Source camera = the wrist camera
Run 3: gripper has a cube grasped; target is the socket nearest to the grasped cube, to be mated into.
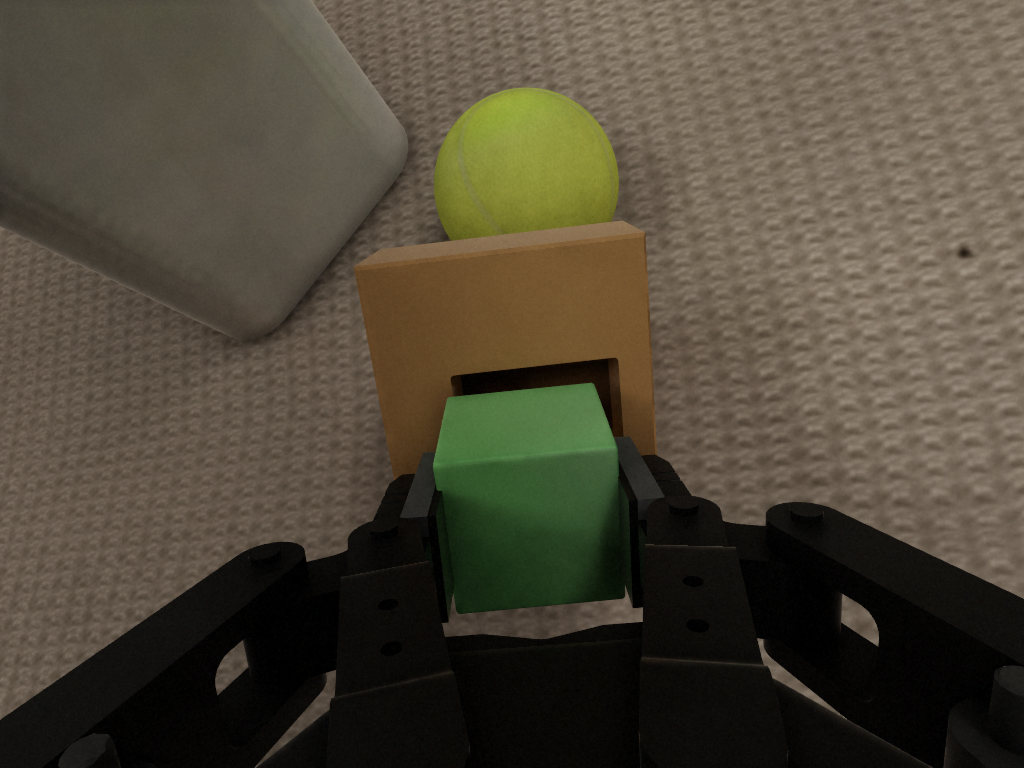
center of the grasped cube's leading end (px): (527, 455)
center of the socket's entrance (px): (542, 443)
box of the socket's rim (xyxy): [450, 357, 628, 523]
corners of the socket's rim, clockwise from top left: (450, 375), (618, 357), (628, 507), (472, 523)
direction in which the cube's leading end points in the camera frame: [-0.01, -0.35, 0.94]
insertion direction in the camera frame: [0.00, -0.31, 0.95]
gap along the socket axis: 1.4 mm
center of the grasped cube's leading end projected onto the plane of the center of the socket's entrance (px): (527, 452)
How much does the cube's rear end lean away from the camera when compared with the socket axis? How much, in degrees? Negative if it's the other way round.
2
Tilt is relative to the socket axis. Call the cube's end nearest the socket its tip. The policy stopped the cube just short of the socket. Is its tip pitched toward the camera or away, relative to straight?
Its tip is pitched toward the camera.
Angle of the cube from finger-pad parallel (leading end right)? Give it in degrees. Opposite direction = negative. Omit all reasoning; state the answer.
0
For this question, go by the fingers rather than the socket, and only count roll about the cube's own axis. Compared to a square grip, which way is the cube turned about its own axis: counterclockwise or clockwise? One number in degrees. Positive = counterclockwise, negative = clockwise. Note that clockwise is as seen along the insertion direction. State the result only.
1
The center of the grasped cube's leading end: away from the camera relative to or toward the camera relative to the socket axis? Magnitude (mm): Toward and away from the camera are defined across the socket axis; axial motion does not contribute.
away, 2.1 mm
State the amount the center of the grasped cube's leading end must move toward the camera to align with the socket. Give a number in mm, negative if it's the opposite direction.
2.1
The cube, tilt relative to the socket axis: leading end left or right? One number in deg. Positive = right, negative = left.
-1
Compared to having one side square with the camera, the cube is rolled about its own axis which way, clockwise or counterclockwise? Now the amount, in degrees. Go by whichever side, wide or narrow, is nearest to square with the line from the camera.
counterclockwise, 1 degree
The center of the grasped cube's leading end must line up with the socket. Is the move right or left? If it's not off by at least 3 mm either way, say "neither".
right
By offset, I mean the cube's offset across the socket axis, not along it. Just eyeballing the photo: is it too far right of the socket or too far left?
It's too far left.
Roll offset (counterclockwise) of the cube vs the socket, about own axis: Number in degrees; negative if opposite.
-1
